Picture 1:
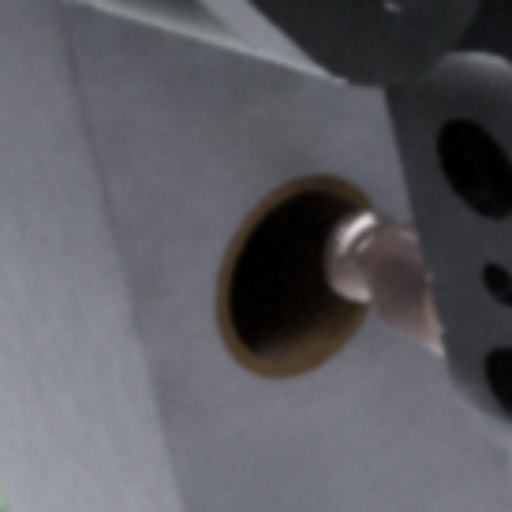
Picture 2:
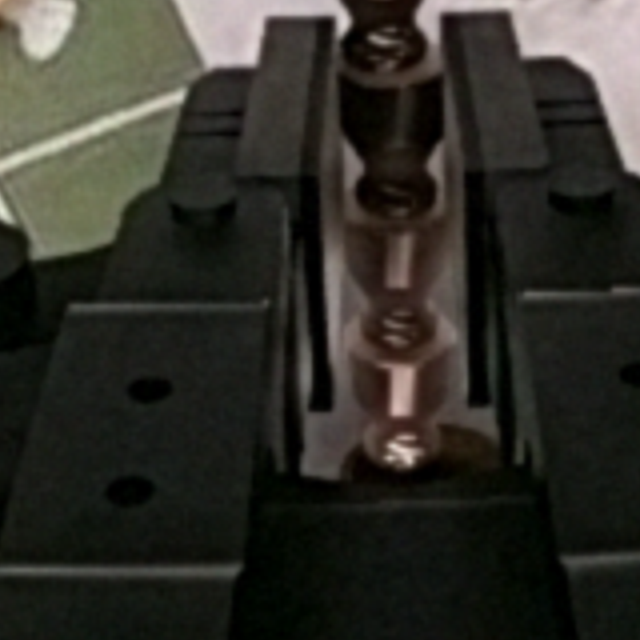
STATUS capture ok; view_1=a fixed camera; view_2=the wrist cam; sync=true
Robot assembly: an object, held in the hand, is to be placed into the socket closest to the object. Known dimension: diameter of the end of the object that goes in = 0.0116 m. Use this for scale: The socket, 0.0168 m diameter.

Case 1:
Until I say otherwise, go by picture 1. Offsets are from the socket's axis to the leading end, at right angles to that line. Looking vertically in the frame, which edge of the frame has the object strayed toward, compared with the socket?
The top edge
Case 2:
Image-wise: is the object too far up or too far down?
Too far up
